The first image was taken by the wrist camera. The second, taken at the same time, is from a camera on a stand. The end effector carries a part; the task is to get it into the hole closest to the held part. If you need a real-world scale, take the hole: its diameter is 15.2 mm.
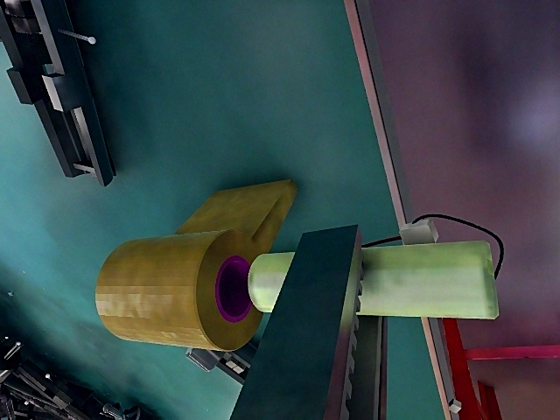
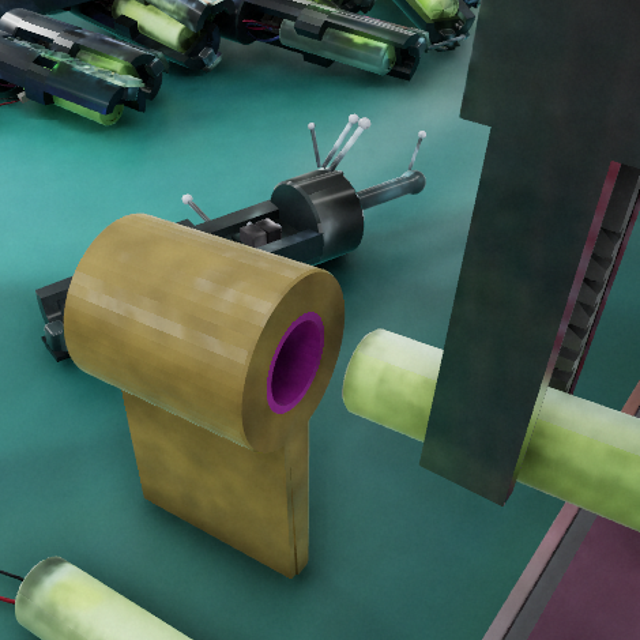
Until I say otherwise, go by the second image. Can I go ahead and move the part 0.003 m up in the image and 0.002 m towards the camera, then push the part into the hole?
Not yet. That move goes the wrong way. Move the part 0.003 m down in the image and 0.002 m towards the camera. Then slide it straight in.
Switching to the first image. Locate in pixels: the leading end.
(261, 282)
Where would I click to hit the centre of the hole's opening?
(236, 288)
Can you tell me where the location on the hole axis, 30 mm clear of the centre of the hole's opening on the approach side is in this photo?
(339, 288)
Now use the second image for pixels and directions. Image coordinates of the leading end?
(360, 368)
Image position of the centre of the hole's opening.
(296, 363)
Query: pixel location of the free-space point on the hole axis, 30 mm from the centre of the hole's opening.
(470, 431)
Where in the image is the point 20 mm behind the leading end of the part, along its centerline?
(481, 414)
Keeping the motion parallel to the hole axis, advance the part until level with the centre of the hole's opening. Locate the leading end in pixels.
(306, 348)
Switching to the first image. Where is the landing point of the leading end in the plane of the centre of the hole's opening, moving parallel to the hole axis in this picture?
(229, 282)
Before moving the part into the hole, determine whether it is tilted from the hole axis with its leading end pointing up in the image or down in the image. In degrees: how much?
0.5° down
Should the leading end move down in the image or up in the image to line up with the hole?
down
